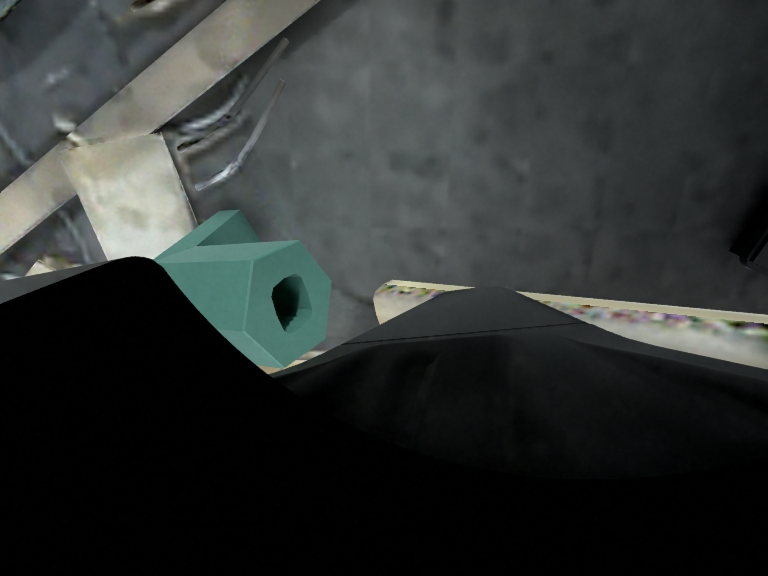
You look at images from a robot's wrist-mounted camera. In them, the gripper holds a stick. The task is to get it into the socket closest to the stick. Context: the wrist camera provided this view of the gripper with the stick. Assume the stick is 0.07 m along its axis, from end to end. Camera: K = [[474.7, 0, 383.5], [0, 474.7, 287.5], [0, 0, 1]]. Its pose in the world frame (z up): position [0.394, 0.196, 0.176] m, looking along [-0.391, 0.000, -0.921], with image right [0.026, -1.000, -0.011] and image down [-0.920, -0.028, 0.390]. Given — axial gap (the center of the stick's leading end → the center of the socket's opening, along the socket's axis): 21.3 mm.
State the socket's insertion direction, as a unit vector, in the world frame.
[-0.23, 0.83, -0.51]
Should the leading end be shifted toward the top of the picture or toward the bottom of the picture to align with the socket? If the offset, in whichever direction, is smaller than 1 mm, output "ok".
ok
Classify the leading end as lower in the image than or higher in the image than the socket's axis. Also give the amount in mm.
higher, 0.5 mm
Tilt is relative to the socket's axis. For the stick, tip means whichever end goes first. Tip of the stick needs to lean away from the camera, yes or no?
No
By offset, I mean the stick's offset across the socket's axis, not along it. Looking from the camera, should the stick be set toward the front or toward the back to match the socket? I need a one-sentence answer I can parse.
It should be set toward the front.
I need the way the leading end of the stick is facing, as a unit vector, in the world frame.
[-0.21, 0.73, -0.65]
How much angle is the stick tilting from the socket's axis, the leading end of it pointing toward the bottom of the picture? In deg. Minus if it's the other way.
-4
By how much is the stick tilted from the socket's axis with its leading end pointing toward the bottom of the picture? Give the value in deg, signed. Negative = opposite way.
-4
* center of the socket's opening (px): (292, 303)
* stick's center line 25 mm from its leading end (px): (480, 318)
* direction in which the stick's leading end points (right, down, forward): [-0.73, -0.08, 0.68]
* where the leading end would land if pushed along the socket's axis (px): (314, 302)
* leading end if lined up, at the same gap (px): (364, 306)
